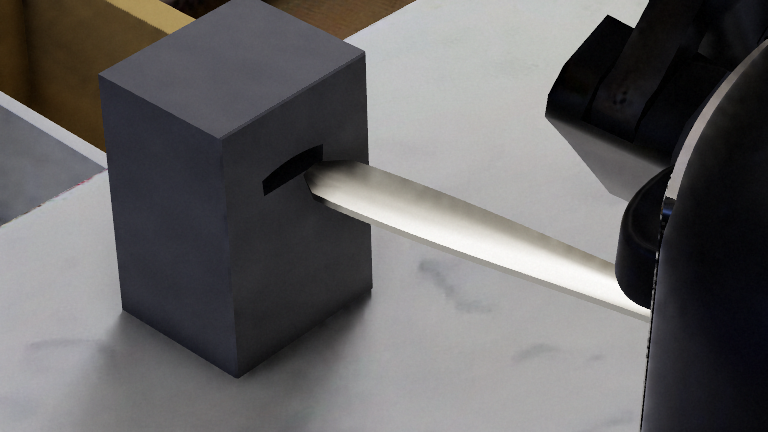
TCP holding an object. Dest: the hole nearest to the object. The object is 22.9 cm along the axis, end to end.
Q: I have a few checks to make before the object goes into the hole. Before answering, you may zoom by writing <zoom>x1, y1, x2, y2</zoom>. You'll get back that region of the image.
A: <zoom>200, 40, 510, 350</zoom>
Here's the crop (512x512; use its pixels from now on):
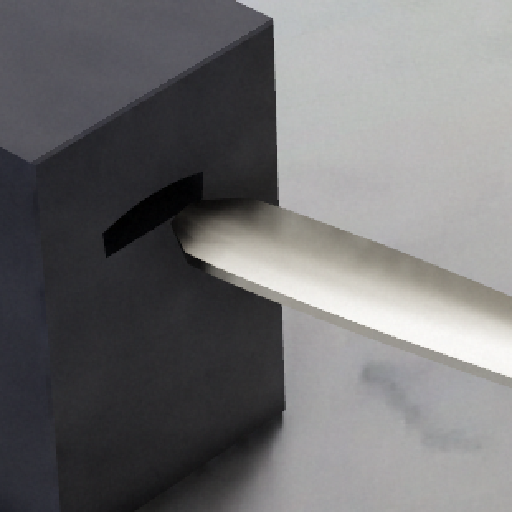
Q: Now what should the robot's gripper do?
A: Tilt the object's rear end 6° down in the image and 7° towards the camera, pivoting on its leading end. Move the object 1.5 mm down in the image and 1.8 mm towards the camera. Then push it straight in.
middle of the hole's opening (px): [153, 210]
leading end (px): [183, 214]
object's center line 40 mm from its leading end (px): [420, 306]
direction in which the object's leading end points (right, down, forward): [-0.83, -0.32, 0.45]
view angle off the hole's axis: 54°
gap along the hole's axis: 3.6 mm
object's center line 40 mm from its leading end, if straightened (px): [392, 325]
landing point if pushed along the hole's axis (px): [165, 205]
